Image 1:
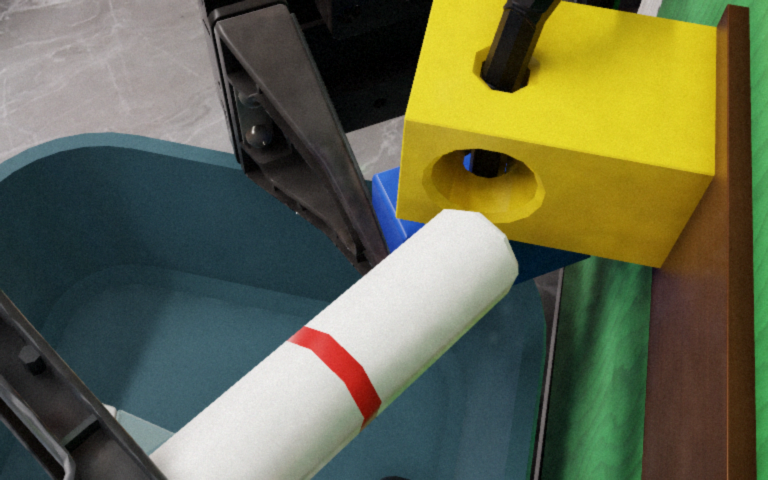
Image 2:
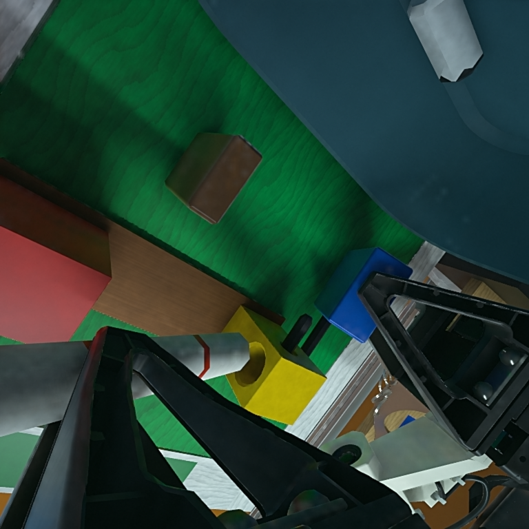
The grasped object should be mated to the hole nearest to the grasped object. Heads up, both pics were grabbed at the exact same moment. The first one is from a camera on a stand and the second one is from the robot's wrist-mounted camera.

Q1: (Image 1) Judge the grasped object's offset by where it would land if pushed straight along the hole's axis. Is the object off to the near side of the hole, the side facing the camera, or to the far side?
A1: far
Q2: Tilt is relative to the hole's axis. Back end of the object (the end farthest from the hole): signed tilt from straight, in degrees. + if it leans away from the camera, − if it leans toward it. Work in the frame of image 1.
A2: -4°
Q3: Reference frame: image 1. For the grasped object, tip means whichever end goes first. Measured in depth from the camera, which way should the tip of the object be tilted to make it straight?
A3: Toward the camera
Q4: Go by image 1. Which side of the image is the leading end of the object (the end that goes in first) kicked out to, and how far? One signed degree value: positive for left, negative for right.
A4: -32°
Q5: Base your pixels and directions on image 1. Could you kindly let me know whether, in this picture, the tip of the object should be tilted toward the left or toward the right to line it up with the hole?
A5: The tip should be tilted toward the left.
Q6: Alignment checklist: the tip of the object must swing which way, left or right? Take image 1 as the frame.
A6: left
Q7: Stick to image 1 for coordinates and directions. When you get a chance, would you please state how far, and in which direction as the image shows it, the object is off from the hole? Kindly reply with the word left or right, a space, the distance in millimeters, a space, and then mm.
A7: right 2 mm
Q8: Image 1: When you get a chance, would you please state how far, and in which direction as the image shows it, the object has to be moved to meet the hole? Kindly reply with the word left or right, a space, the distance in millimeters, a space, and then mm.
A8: left 2 mm
